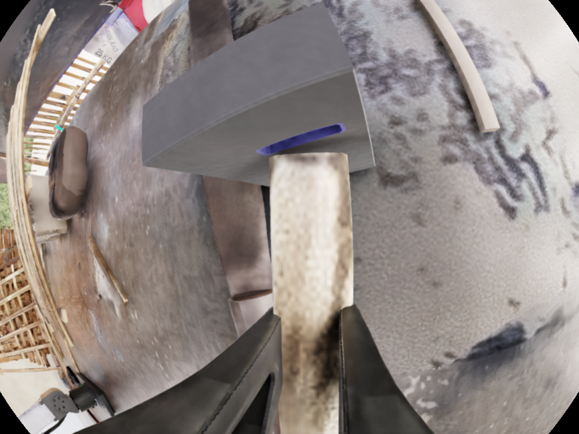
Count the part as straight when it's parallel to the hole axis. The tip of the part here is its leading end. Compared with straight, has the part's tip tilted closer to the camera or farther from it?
Farther from the camera.
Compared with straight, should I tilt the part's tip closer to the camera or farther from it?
Closer to the camera.
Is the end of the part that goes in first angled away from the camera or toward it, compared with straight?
away
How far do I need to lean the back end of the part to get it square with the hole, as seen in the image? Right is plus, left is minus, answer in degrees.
9°
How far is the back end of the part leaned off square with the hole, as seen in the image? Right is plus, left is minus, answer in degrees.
-9°
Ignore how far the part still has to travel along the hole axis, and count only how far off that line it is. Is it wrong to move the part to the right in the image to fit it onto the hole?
Yes
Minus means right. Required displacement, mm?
1.3 mm
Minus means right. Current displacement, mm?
-1.3 mm
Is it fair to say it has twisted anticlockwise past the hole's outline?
No
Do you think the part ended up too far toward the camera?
No
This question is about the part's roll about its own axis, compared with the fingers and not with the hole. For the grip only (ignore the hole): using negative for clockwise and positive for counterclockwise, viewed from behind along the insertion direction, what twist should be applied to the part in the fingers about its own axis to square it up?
7°
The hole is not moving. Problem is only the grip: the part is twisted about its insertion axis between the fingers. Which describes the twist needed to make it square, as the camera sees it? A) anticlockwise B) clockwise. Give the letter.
A
